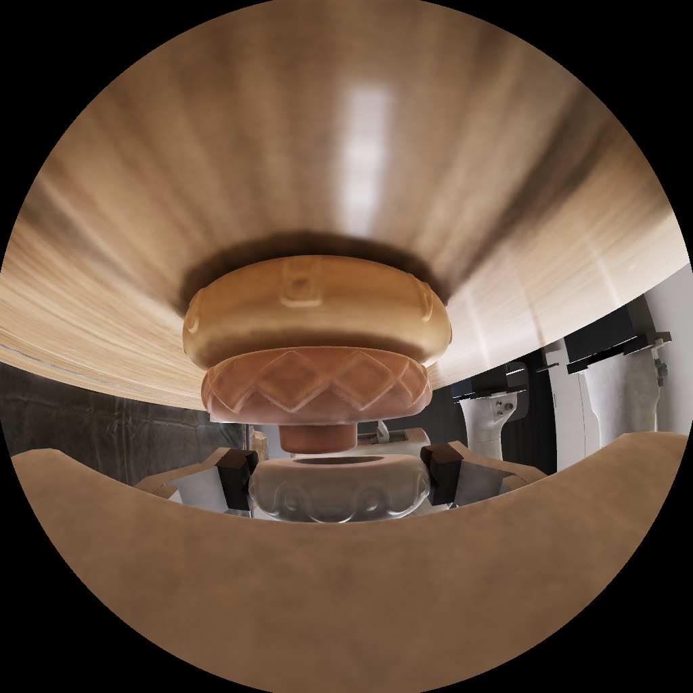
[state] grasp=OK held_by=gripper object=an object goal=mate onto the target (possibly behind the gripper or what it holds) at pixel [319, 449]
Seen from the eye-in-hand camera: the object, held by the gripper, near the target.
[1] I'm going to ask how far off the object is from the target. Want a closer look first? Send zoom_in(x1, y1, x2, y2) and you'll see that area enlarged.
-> zoom_in(210, 370, 460, 620)
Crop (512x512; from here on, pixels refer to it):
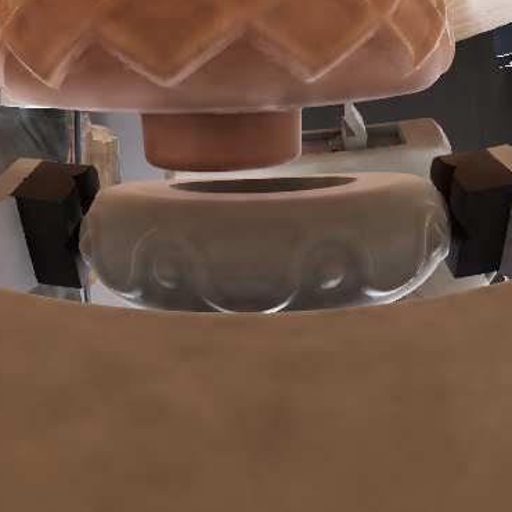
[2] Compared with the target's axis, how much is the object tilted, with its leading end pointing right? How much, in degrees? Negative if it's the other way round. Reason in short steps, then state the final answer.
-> Leading end at (263, 184)
20 mm back along its center line: (268, 293)
If it were straight, that would be at (270, 290)
The difference has a component of 1.9 px left
At about 5.83 px/mm, that's 1.9 / 5.83 = 0.3 mm
Its rear end leans asin(0.3 / 20) = 1° that way, so its leading end points right
=> 1
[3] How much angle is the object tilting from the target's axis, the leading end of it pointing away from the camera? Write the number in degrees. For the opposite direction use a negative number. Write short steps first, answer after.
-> Leading end at (263, 184)
20 mm back along its center line: (268, 293)
If it were straight, that would be at (270, 290)
The difference has a component of 3.6 px towards the camera
At about 2.03 px/mm, that's 3.6 / 2.03 = 1.8 mm
Its rear end leans asin(1.8 / 20) = 5° that way, so its leading end points away from the camera
=> 5
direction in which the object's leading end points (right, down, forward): [-0.05, -0.93, 0.38]
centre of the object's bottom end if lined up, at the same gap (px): (225, 188)
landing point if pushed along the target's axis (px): (262, 159)
